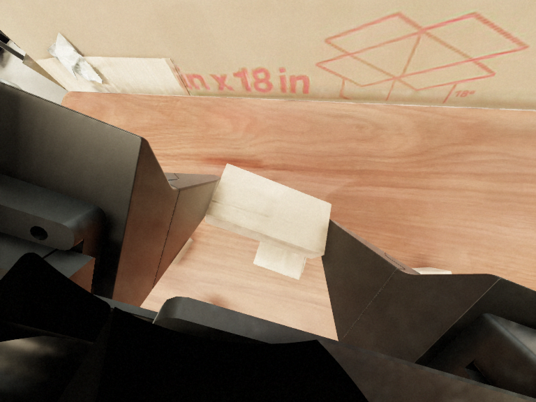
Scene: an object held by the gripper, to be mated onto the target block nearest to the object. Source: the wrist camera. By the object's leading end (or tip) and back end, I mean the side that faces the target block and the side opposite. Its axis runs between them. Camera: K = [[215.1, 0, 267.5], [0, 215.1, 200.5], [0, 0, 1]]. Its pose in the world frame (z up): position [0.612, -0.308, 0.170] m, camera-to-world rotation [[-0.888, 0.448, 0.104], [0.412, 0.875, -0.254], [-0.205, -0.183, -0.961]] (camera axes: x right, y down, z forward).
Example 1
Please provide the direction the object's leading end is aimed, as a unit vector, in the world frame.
[0.50, -0.02, -0.86]
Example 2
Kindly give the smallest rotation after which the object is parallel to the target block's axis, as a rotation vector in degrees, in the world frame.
[1, 30, 0]
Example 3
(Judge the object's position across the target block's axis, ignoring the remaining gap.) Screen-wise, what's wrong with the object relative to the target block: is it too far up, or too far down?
It's too far up on the screen.
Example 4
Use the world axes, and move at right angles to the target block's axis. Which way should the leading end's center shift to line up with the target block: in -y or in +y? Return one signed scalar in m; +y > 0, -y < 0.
0.0183
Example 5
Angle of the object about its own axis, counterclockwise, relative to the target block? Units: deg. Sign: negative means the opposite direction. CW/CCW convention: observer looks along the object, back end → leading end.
1
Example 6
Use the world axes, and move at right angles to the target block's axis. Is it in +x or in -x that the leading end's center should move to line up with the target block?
+x
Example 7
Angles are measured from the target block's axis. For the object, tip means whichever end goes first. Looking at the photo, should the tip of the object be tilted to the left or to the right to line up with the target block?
To the right.
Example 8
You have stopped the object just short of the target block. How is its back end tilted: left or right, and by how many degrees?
Right, 28°
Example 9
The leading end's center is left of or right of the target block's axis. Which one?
left
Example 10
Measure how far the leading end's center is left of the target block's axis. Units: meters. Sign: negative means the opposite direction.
0.0057
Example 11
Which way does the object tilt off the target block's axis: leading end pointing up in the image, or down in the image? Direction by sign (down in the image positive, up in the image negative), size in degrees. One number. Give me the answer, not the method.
11
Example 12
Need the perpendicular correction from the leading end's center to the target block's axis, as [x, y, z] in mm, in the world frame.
[2.2, 18.3, 0.0]
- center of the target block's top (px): [282, 248]
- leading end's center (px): [267, 217]
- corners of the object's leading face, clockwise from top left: [224, 176], [319, 212], [311, 259], [204, 222]
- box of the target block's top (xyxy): [252, 218, 312, 280]
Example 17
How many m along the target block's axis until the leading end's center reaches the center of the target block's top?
Unclear from nearly end-on: probably 0.0130 to 0.0280 m. A side view would help.
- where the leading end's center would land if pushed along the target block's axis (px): [272, 219]
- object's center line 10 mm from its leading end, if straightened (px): [263, 214]
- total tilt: 30 degrees
